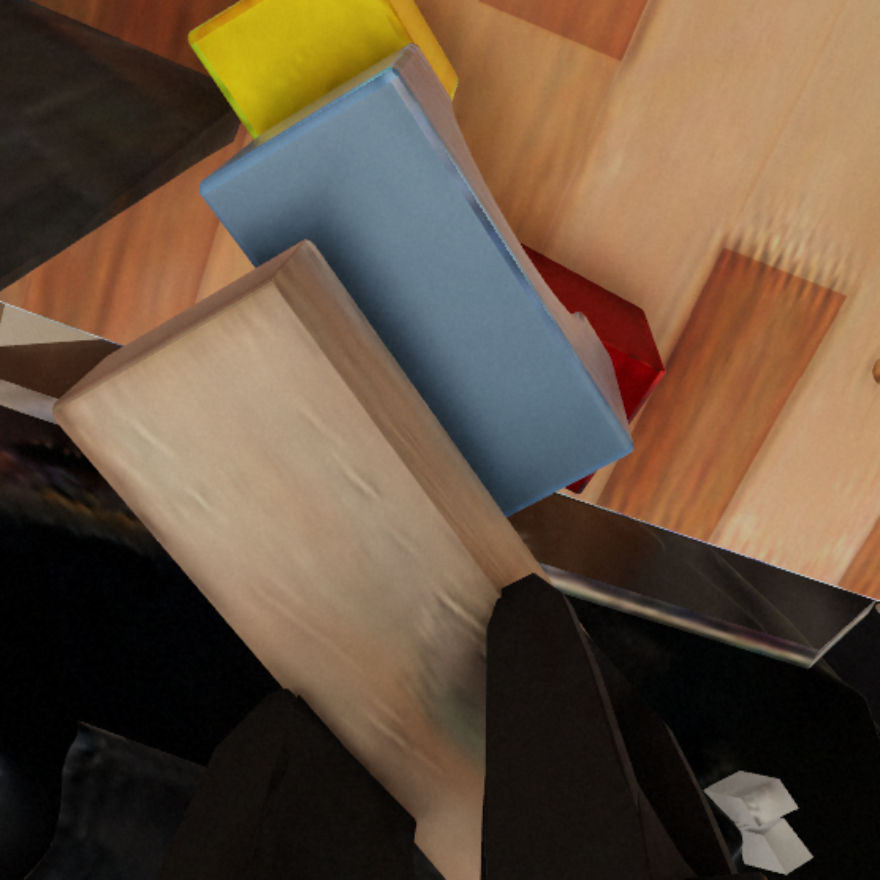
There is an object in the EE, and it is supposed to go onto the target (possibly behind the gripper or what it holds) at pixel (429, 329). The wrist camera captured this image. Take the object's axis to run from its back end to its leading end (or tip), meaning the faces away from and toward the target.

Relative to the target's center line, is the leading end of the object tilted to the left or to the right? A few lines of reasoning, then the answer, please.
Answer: Leading end at (423, 579)
10 mm back along its center line: (411, 635)
If it were straight, that would be at (416, 636)
The difference has a component of 5.4 px to the left
At about 8.52 px/mm, that's 5.4 / 8.52 = 0.6 mm
Its back end leans asin(0.6 / 10) = 3° that way, so its leading end points to the right
Answer: Right

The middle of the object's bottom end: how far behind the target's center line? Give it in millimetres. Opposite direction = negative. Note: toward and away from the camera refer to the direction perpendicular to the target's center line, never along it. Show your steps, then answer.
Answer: Leading end at (423, 579), target at (429, 329)
Gap along the axis ≈ 12.4 mm
Pushed straight on, it lands at (430, 521)
Its miss has a component of 189.4 px away from the viewer
Scale that way ≈ 6.49 px/mm
Offset = 189.4 / 6.49 = 29.2 mm
Answer: 29.2

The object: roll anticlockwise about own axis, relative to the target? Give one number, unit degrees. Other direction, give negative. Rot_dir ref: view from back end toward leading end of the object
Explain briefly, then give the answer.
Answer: Across its leading end, its midline runs from (333, 624) to (518, 533)
Matched to the target, that would run from (332, 623) to (519, 534)
So it's rolled about 1° anticlockwise
Answer: 1
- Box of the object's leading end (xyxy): [112, 234, 687, 846]
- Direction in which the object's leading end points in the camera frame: [0.03, -0.33, 0.94]
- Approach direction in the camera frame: [-0.03, -0.35, 0.94]
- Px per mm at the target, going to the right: 7.8
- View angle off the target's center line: 24°
